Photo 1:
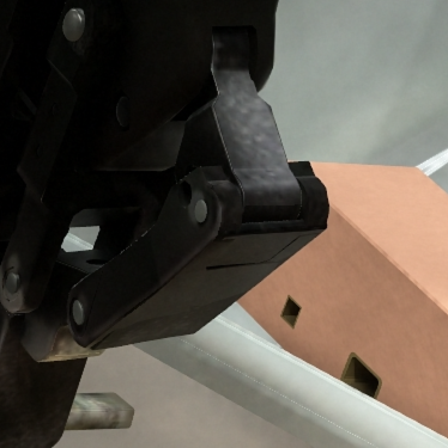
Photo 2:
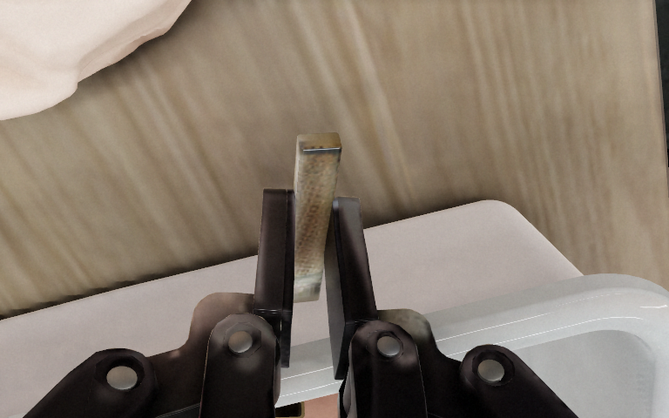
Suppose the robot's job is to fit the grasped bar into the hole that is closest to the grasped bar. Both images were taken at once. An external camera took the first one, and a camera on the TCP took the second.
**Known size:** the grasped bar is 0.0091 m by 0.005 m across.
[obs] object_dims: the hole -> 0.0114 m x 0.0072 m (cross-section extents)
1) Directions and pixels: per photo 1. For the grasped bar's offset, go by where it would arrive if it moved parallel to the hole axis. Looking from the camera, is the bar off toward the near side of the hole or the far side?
Far side
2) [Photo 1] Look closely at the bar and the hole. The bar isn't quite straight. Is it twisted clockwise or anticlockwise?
anticlockwise
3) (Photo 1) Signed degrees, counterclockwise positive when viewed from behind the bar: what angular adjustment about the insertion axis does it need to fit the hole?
-7
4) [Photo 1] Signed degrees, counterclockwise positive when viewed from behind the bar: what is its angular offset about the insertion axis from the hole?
+7
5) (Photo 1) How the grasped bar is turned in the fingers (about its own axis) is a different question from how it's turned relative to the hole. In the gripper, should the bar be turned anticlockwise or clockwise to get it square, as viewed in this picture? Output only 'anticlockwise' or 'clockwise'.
clockwise
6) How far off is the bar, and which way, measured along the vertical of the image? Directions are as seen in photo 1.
5.9 mm toward the bottom
